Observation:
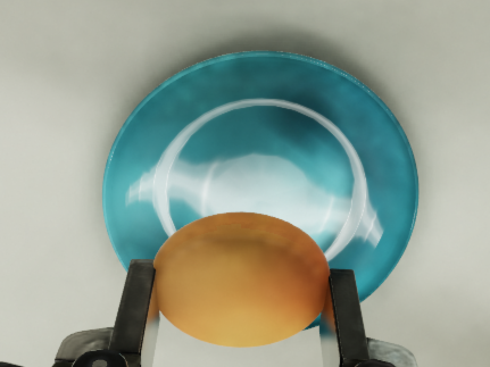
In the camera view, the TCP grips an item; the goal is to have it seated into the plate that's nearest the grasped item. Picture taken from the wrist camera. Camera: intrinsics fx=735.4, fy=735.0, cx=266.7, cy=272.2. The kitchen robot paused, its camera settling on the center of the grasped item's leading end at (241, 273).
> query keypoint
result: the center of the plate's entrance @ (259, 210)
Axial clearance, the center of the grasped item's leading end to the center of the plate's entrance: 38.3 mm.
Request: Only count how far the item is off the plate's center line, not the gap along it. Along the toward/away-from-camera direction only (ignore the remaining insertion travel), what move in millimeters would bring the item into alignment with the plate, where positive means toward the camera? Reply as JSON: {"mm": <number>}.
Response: {"mm": -1}
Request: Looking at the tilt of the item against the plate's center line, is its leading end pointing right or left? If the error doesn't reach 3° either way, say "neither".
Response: neither
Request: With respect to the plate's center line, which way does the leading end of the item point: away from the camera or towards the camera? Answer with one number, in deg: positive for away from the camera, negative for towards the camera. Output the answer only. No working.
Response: -13
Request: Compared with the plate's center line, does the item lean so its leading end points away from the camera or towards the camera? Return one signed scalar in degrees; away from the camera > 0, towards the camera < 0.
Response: -13
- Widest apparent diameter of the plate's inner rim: 305 px
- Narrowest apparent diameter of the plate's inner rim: 272 px
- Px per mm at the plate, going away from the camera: 2.8
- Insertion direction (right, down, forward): [-0.01, -0.54, 0.84]
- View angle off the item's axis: 45°
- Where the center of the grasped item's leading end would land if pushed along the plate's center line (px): (243, 207)
